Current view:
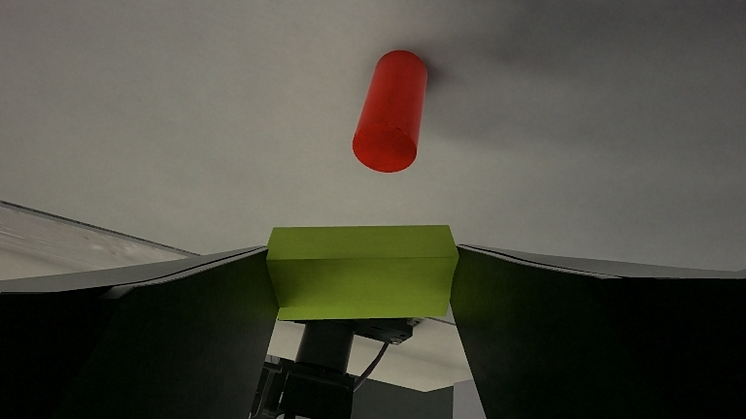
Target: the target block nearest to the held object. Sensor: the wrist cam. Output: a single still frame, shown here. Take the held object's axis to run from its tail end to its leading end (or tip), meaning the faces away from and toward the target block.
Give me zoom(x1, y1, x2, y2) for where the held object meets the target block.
zoom(200, 90, 460, 350)
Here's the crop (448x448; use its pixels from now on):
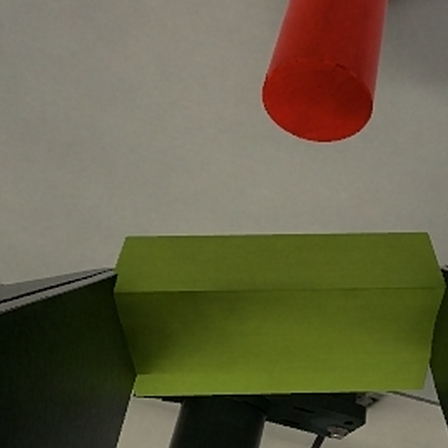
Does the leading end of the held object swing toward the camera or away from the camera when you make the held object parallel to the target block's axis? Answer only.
toward
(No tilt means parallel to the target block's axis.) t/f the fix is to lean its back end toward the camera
false
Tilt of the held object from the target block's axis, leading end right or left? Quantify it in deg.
9 degrees left
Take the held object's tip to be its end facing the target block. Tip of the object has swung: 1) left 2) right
1
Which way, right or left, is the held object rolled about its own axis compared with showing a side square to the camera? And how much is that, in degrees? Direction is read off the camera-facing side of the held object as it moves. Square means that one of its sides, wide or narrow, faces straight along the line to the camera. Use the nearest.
1 degree left
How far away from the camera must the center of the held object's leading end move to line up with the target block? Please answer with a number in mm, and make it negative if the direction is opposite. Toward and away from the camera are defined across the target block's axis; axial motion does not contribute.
-3.8
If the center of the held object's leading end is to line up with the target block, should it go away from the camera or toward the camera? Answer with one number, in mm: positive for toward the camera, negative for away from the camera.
3.8
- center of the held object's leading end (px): (278,288)
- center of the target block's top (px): (316,104)
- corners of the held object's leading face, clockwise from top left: (124,235), (428,230), (409,333), (148,338)
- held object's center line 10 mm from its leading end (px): (279,331)
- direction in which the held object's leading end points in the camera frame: [-0.03, -0.60, 0.80]
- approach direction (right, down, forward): [0.17, -0.80, 0.58]
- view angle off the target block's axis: 44 degrees
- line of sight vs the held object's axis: 45 degrees
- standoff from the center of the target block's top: 43.3 mm
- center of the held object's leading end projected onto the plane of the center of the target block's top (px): (316,117)
